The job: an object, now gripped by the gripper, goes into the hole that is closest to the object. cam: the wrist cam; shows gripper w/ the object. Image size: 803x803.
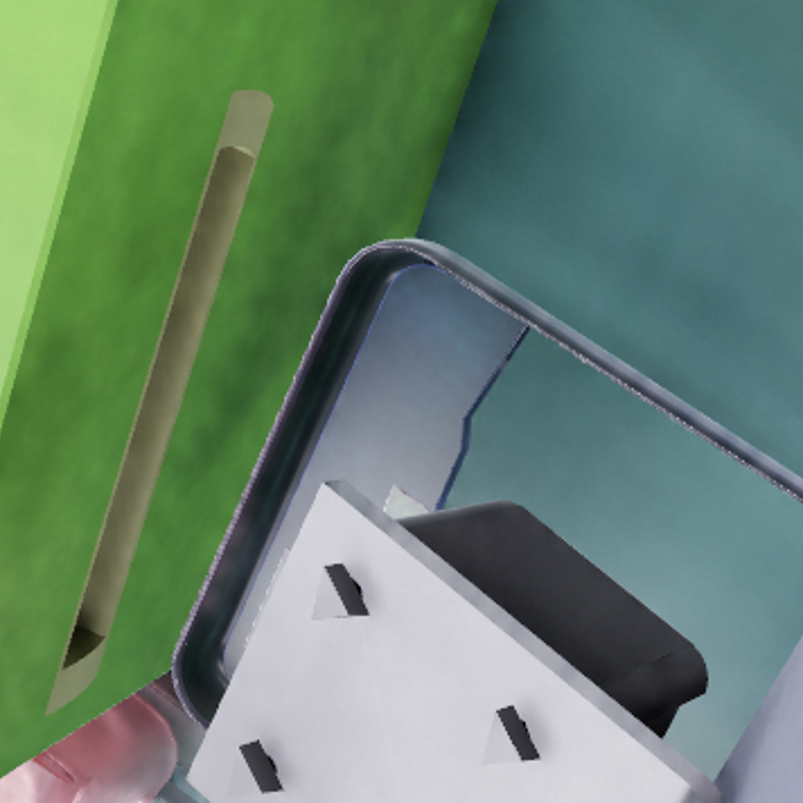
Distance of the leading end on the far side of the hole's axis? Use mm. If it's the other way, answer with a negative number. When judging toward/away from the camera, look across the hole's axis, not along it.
-3.8
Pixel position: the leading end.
[269, 463]
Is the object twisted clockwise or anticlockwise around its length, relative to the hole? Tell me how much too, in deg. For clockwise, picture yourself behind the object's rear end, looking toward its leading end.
Anticlockwise, 1°
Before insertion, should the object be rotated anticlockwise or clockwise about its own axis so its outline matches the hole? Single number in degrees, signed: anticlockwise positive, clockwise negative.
-1
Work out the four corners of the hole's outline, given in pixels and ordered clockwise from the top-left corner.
[219, 148], [258, 145], [102, 647], [61, 671]
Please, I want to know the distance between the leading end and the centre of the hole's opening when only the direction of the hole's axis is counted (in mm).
17.2 mm
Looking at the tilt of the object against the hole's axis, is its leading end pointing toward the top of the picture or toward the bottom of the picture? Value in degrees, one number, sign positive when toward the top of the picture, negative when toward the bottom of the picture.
8
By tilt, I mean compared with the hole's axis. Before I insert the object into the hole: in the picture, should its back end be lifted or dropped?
Lifted
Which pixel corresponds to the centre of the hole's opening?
[156, 417]
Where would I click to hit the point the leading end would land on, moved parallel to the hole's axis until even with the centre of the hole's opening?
[147, 406]
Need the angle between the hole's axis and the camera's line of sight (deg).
66°
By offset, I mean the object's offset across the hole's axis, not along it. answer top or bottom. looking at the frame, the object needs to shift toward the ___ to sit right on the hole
bottom
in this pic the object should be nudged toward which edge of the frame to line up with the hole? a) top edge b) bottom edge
b
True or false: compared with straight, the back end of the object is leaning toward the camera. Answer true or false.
true
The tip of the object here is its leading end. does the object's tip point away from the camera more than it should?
yes
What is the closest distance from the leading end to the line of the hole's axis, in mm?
3.9 mm
